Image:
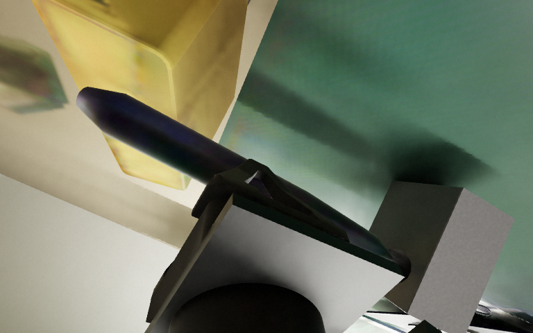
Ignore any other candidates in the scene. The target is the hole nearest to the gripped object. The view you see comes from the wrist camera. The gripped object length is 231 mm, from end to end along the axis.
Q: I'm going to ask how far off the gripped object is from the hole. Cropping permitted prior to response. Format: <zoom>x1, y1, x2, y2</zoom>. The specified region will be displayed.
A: <zoom>330, 220, 430, 320</zoom>
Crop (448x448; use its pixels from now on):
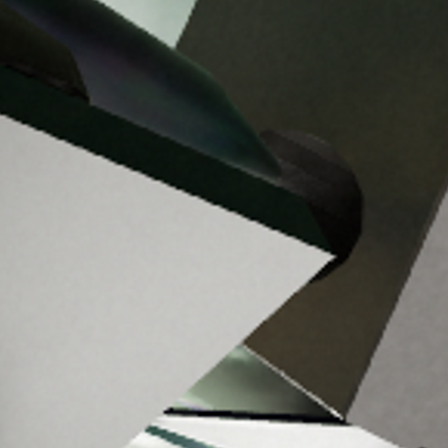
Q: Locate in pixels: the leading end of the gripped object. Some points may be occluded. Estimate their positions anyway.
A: (266, 169)
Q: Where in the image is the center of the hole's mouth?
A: (278, 204)
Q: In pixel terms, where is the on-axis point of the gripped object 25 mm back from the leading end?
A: (143, 104)
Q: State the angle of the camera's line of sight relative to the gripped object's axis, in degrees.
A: 54 deg
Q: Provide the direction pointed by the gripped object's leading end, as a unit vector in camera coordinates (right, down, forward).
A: [0.87, 0.47, 0.18]
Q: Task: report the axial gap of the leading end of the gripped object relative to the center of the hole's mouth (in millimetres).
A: 6.6 mm
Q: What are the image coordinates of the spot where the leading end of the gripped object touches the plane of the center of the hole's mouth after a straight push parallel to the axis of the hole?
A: (297, 185)
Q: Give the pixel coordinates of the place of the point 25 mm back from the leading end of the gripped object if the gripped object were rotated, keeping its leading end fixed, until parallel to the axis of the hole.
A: (144, 106)
